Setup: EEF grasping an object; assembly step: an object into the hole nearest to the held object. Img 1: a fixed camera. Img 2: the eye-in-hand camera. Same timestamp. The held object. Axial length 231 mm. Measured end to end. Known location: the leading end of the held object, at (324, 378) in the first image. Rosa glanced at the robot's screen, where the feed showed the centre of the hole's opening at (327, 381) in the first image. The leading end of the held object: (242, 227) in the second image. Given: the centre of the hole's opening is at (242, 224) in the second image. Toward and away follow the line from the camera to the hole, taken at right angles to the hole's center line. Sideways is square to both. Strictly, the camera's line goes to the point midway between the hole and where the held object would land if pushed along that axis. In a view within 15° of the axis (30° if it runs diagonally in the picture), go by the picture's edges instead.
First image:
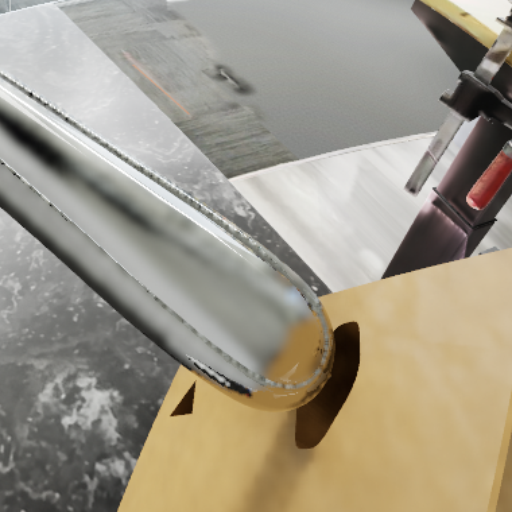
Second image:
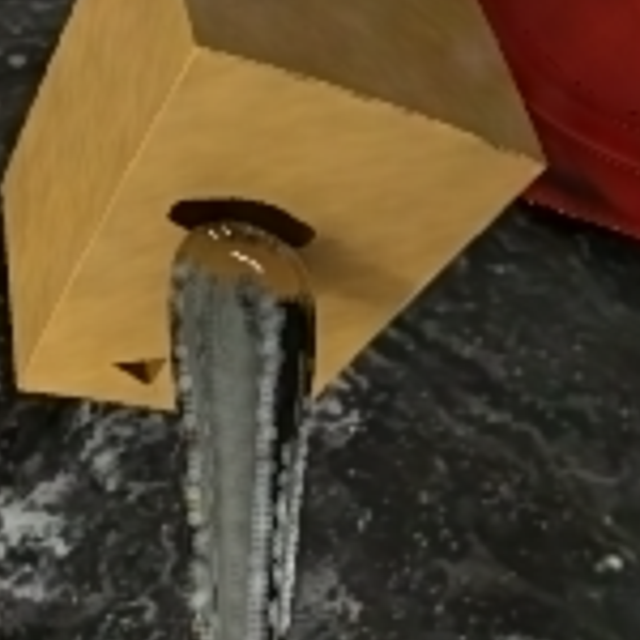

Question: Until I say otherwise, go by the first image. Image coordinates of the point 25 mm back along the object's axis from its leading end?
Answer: (191, 277)
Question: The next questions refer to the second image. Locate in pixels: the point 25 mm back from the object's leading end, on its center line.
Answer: (243, 360)
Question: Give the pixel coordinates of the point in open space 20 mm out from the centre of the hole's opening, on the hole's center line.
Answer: (260, 319)
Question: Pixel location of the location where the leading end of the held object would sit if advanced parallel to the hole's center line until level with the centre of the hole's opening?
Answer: (241, 224)
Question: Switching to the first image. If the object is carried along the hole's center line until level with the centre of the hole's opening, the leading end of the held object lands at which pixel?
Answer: (327, 381)
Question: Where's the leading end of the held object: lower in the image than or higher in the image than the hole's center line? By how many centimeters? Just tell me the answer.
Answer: 0.01 cm higher
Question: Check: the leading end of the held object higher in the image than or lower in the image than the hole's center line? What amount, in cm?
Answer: 0.01 cm higher
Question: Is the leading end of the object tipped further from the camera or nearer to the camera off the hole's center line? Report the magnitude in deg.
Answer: 9.3° nearer
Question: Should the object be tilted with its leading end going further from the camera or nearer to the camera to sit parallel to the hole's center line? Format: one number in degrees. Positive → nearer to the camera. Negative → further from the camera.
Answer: -9.3
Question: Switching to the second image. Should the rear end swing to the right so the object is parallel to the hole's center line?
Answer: yes
